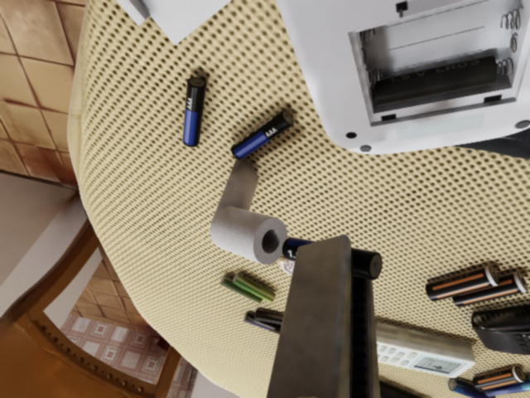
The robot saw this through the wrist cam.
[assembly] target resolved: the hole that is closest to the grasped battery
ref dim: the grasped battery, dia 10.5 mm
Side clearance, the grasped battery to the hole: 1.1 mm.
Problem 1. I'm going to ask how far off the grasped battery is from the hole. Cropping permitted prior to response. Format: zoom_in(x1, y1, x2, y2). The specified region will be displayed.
zoom_in(230, 180, 330, 280)
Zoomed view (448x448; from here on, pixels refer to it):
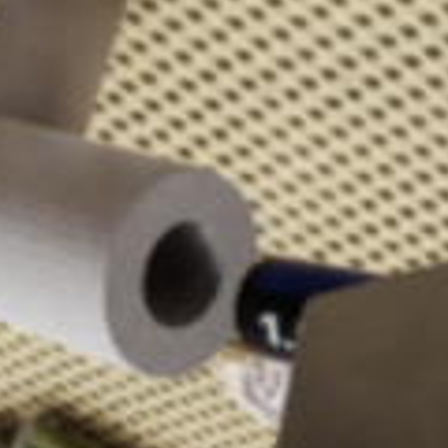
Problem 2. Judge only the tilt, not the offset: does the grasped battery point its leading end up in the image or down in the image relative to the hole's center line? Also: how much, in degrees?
5° down
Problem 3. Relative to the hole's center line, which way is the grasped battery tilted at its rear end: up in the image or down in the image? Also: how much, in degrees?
5° up
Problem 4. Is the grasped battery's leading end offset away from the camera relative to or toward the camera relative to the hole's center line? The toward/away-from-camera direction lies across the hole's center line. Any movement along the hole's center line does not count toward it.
toward
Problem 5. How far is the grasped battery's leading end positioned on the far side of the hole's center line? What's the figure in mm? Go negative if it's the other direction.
-8.8
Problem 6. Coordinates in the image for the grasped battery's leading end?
(265, 305)
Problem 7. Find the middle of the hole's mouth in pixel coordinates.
(184, 274)
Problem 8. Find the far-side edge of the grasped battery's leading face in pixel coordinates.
(297, 315)
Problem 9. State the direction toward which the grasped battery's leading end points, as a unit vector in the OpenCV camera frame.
[-0.70, -0.06, 0.71]
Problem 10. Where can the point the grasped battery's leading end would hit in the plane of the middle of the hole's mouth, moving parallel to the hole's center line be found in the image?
(130, 262)
